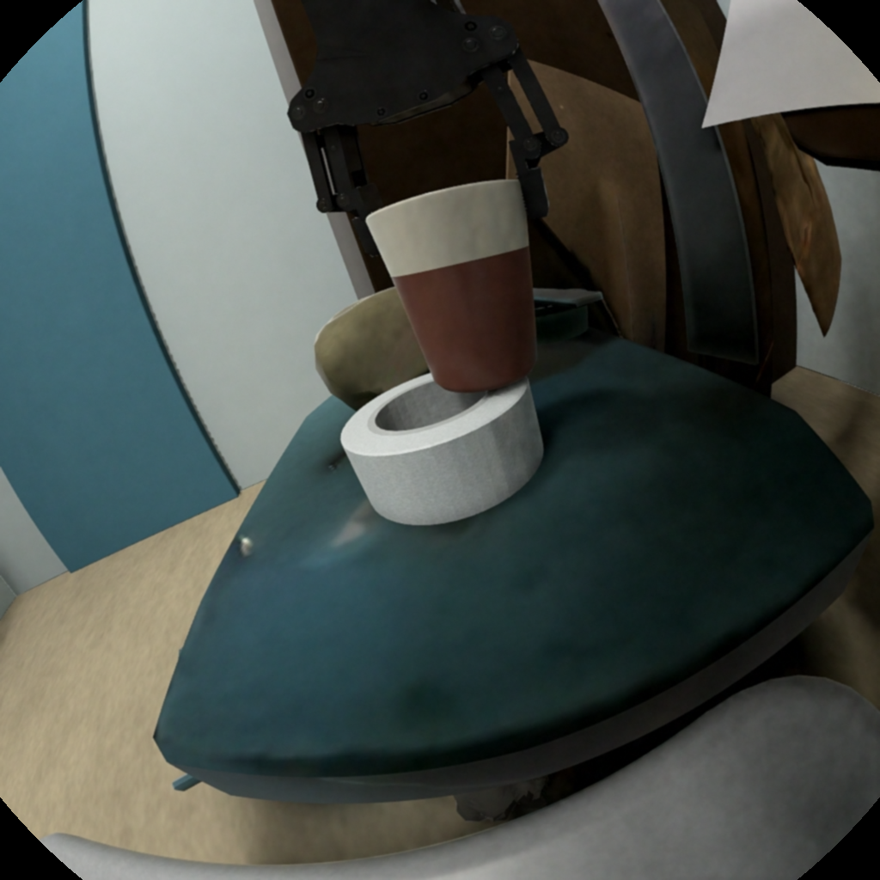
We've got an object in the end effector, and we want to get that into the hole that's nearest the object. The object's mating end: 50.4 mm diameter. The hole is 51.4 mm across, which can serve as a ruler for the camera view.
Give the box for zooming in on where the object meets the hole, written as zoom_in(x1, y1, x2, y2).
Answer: zoom_in(290, 140, 680, 530)
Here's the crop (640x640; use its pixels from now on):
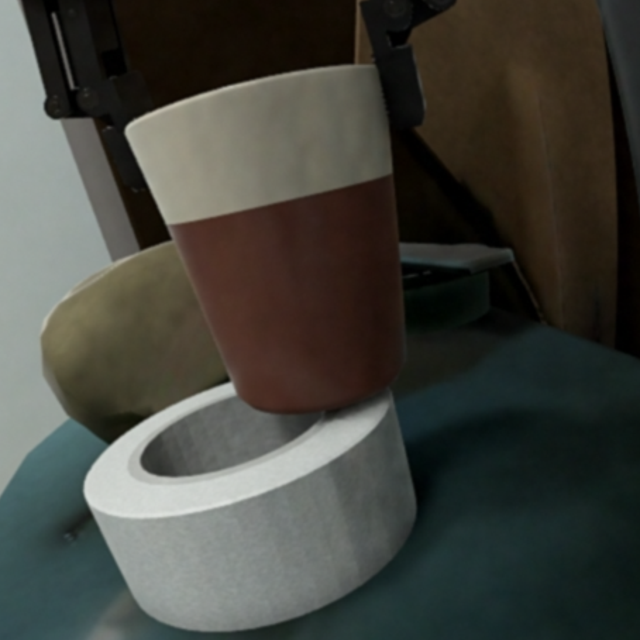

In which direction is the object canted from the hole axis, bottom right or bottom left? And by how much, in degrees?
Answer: left, 3 degrees

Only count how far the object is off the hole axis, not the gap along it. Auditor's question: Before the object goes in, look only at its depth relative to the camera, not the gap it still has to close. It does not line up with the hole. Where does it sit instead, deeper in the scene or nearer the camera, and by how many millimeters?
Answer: Deeper in the scene, 4.3 mm

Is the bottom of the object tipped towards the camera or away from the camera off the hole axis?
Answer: away

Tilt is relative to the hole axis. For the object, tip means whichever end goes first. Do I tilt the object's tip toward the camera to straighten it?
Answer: Yes.
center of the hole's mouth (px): (232, 426)
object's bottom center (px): (322, 379)
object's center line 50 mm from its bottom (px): (278, 193)
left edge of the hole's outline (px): (140, 457)
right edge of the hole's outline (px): (326, 396)
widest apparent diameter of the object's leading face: 165 px
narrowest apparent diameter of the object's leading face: 59 px
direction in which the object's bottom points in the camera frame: [0.25, 0.84, 0.48]
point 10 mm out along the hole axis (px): (219, 392)
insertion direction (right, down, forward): [0.31, 0.85, 0.43]
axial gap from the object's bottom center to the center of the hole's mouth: 3.5 mm
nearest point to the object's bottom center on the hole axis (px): (227, 414)
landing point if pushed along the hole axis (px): (325, 391)
